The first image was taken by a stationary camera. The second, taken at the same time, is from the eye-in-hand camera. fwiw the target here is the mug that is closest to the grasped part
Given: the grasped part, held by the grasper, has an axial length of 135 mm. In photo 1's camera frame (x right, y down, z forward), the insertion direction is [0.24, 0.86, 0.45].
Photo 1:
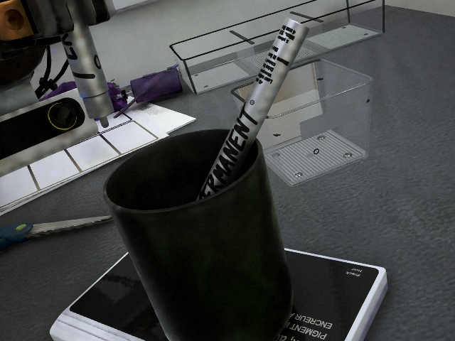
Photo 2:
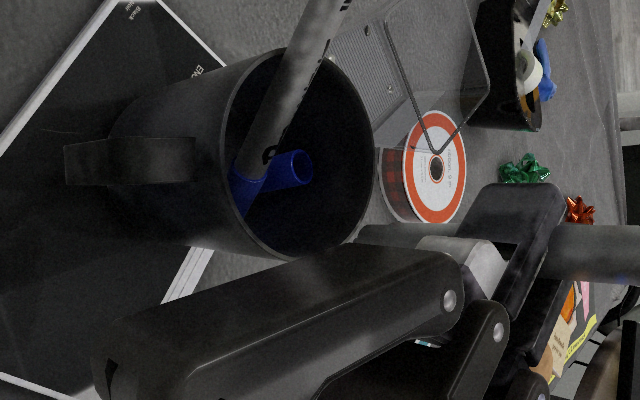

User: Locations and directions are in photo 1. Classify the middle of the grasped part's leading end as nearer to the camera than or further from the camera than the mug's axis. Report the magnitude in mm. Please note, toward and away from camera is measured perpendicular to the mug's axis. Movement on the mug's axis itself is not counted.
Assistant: 14 mm further
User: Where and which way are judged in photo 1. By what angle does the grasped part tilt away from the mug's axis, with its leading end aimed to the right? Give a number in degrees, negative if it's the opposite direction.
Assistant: -3
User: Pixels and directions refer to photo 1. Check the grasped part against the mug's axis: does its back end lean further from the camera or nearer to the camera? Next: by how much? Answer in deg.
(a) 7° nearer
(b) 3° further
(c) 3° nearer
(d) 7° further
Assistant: b
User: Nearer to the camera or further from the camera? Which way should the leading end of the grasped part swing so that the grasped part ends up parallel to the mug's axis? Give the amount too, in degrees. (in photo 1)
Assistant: 3° further
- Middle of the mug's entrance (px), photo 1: (181, 165)
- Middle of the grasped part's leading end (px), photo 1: (106, 127)
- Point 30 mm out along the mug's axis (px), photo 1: (164, 110)
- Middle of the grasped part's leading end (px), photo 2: (354, 242)
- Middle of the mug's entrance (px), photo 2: (309, 155)
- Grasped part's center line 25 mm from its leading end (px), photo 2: (412, 245)
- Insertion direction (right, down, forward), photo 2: [-0.71, 0.00, 0.70]
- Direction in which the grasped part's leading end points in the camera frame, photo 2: [-0.66, 0.03, 0.75]
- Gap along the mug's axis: 27 mm
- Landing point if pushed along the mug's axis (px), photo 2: (300, 238)
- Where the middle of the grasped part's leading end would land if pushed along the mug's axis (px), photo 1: (124, 173)
